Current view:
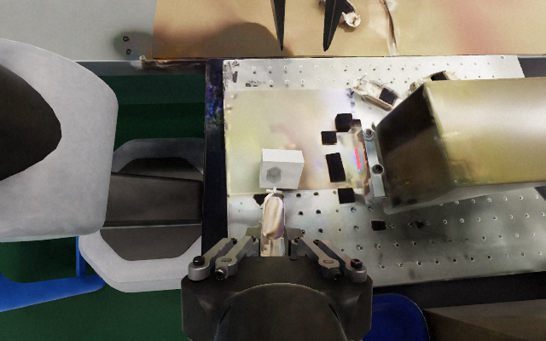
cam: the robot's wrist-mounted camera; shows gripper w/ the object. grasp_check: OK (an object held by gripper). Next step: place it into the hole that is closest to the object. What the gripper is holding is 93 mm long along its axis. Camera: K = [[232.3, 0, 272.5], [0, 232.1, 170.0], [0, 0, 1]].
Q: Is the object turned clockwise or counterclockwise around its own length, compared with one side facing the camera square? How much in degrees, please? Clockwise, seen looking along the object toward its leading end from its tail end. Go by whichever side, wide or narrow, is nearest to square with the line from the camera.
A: 5° clockwise

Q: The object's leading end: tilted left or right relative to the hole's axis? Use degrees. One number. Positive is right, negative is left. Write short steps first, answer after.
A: Leading end at (273, 189)
50 mm back along its center line: (271, 226)
If it were straight, that would be at (277, 226)
The difference has a component of 5.1 px left
At about 1.0 px/mm, that's 5.1 / 1.0 = 5.1 mm
Its tail end leans asin(5.1 / 50) = 6° that way, so its leading end points right
Answer: +6

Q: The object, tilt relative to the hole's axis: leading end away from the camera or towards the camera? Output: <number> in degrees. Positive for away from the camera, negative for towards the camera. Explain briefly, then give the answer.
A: Leading end at (273, 189)
50 mm back along its center line: (271, 226)
If it were straight, that would be at (277, 226)
The difference has a component of 0.0 px away from the camera
At about 0.57 px/mm, that's 0.0 / 0.57 = 0.0 mm
Its tail end leans asin(0.0 / 50) = 0° that way
Answer: 0
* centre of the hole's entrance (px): (274, 175)
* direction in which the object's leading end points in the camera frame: [0.04, -0.68, 0.73]
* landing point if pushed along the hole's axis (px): (272, 177)
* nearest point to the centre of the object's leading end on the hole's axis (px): (275, 187)
